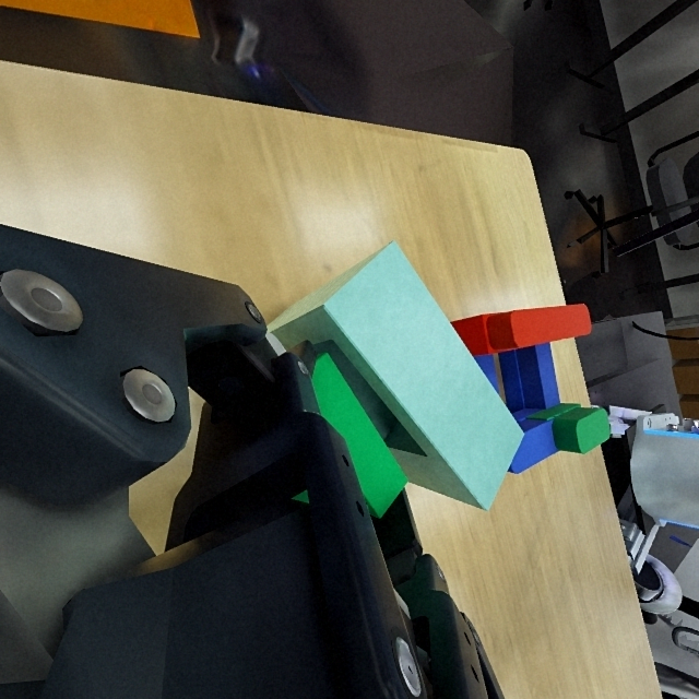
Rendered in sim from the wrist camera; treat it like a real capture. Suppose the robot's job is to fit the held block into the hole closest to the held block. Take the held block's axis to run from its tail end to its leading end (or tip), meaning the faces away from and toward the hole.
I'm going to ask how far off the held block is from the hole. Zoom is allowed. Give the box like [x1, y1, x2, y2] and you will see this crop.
[250, 240, 510, 500]
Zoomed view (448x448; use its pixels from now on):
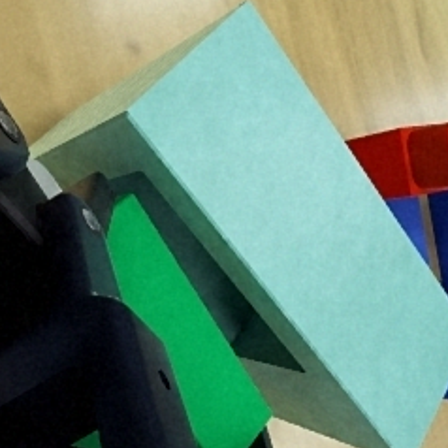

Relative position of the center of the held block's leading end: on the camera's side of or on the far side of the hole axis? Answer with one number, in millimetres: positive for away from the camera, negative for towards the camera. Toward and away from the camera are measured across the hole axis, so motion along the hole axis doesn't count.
-1.9

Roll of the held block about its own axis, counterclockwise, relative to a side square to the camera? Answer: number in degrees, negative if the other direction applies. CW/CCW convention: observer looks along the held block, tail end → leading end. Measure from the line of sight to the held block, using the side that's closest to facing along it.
-24

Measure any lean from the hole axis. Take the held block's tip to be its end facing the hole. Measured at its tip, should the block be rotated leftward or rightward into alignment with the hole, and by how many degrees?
Leftward, 6°

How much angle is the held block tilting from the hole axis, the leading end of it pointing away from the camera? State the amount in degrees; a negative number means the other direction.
6

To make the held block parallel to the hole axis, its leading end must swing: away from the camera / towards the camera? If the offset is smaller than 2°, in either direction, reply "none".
Towards

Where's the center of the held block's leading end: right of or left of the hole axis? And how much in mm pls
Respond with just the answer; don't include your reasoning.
Right, 0.7 mm

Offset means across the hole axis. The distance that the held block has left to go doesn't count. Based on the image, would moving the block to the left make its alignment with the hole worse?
No
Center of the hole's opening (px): (190, 276)
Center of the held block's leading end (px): (169, 307)
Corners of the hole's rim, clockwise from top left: (81, 187), (141, 169), (307, 374), (224, 353)
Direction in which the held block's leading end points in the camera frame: [0.66, -0.53, 0.53]
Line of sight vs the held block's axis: 66°
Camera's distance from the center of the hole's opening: 14.3 cm
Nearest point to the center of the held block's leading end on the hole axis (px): (165, 306)
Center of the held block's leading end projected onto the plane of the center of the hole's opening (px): (194, 276)
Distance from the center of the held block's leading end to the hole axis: 2.0 mm
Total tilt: 9°
